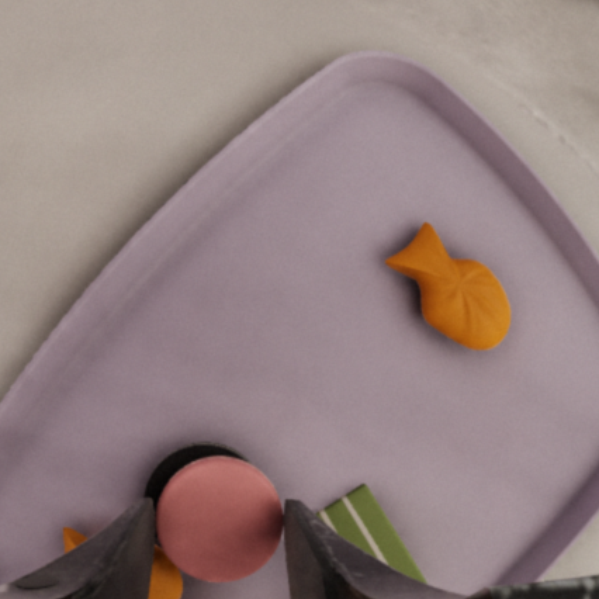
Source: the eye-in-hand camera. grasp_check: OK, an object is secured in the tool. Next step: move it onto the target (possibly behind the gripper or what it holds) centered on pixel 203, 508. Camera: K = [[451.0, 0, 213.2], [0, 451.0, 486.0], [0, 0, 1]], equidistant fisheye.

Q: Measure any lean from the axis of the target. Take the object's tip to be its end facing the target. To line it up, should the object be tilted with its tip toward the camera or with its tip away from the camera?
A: Tilt it 4° with its tip toward the camera.
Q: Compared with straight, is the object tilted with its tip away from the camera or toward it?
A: It's tilted with its tip away from the camera.
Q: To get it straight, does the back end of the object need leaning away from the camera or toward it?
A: Away from the camera
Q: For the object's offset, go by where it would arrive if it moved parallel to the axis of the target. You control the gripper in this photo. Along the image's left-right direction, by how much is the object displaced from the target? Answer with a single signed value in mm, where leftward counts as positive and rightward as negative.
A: -6.3 mm
